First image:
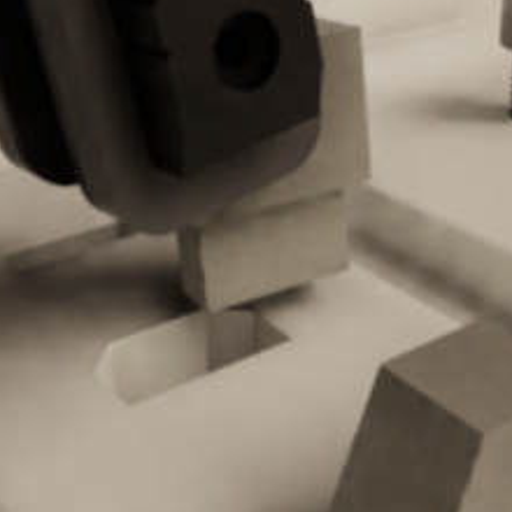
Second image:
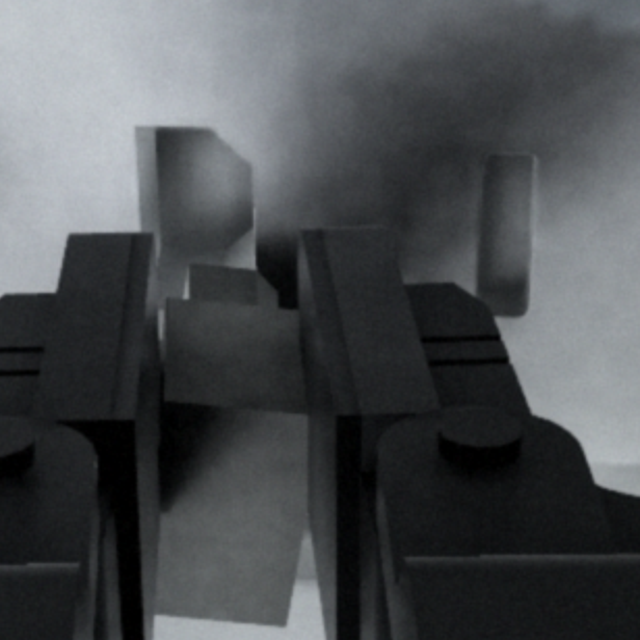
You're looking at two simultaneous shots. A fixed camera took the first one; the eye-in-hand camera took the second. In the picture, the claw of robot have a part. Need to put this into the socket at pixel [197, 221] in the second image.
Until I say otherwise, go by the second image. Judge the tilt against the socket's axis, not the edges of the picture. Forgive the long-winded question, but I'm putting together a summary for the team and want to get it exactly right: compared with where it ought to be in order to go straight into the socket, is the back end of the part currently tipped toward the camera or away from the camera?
Toward
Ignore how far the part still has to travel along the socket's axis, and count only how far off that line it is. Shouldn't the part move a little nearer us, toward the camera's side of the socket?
Yes
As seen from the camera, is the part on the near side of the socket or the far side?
far
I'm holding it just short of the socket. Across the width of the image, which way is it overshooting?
To the right.
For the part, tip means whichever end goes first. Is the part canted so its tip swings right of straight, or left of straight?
Left
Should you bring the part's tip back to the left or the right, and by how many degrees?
The right, 6°
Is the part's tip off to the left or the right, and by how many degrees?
The left, 6°
